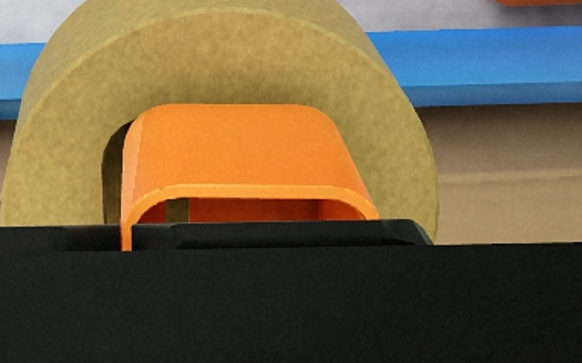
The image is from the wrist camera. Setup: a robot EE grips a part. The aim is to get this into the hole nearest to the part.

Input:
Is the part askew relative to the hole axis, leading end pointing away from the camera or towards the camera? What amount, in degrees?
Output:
Away, 1°
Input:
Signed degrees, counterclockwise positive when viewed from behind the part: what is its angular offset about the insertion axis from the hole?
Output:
-2
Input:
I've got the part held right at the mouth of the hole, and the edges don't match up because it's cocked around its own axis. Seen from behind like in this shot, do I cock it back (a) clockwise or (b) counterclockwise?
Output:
b
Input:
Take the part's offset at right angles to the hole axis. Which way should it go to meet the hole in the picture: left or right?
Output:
Left
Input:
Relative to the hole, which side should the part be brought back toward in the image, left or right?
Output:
Left
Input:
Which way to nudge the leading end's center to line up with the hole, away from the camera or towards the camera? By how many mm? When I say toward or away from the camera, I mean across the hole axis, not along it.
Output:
Away, 4.8 mm
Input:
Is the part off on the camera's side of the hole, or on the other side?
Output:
the camera's side
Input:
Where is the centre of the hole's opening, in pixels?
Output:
(218, 222)
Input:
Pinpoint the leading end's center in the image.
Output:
(229, 201)
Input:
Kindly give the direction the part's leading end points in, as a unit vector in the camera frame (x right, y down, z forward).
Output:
[0.05, -0.38, 0.93]
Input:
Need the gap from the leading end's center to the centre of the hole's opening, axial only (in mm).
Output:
4.1 mm
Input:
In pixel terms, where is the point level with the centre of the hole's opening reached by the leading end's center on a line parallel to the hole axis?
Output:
(227, 191)
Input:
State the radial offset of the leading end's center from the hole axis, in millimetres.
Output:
5.2 mm
